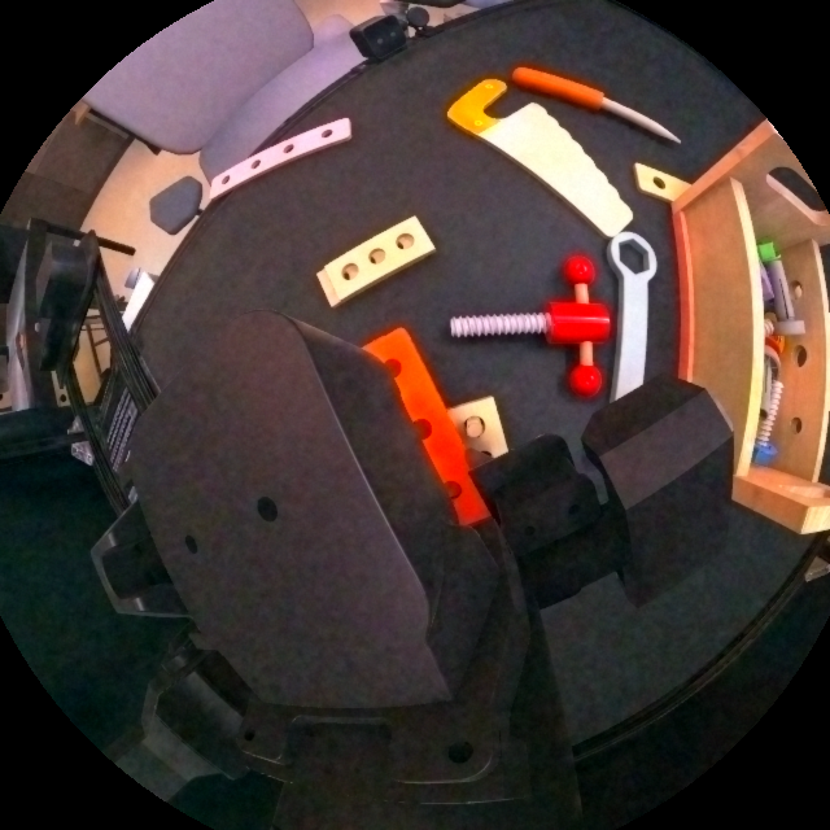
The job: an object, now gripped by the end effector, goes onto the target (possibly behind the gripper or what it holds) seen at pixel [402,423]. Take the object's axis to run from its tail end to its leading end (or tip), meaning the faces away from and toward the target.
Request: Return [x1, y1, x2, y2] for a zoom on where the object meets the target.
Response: [280, 260, 600, 580]
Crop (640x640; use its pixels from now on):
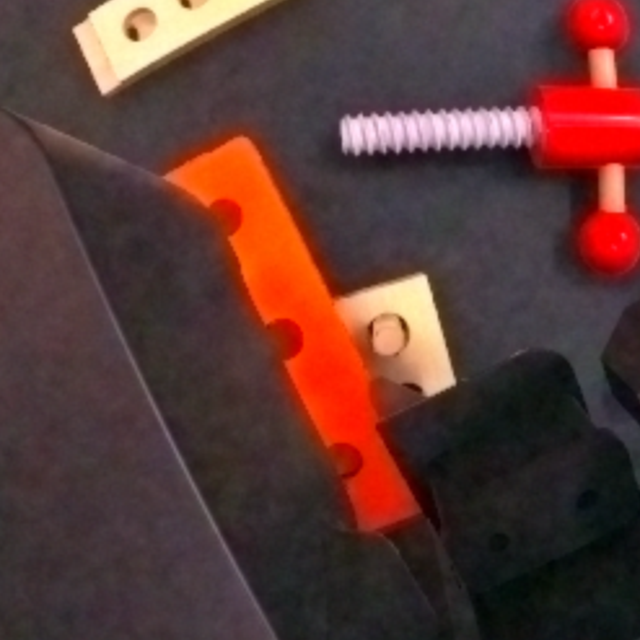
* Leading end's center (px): [289, 341]
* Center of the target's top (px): [244, 328]
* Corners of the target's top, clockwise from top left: [130, 191], [215, 146], [362, 467], [274, 501]
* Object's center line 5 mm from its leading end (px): [285, 341]
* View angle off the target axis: 14°
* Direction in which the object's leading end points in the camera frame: [0.25, 0.01, 0.97]

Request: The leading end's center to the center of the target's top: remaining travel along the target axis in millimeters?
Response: Unclear when looking along the axis: about 9 to 29 mm. A look from the side would help.
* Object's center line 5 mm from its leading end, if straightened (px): [286, 343]
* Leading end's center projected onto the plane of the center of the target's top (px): [301, 329]

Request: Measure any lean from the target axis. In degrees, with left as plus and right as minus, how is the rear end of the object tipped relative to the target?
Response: +4°

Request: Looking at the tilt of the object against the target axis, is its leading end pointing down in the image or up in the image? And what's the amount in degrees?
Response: 6° down

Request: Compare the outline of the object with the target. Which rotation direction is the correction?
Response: Clockwise

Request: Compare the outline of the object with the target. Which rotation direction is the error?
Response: Counterclockwise

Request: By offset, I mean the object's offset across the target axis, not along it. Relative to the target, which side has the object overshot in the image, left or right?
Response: Right
